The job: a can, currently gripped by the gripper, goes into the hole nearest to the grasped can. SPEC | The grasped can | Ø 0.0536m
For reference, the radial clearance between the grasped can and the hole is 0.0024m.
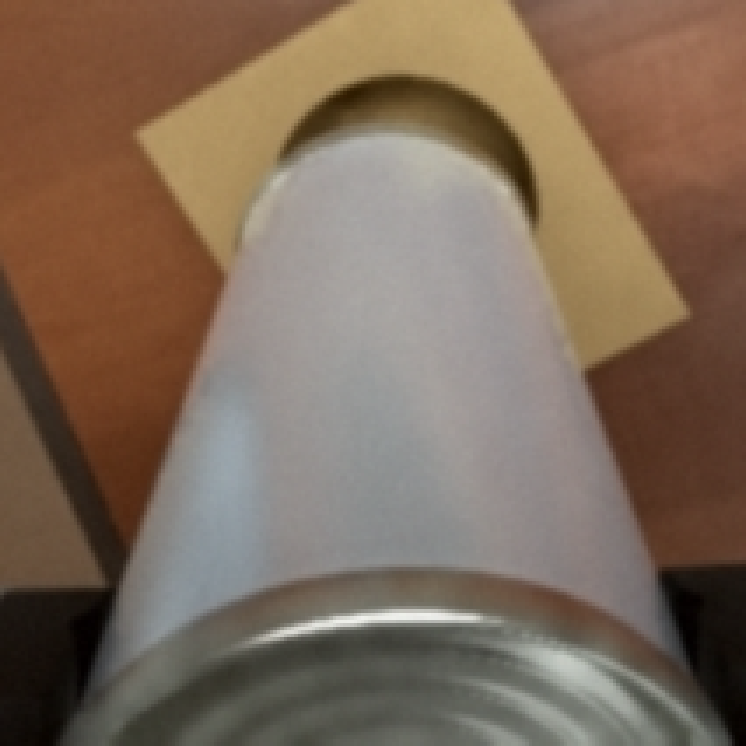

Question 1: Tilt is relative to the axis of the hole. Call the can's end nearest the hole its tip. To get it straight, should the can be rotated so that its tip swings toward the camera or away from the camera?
Away from the camera
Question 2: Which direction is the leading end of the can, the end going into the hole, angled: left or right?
left
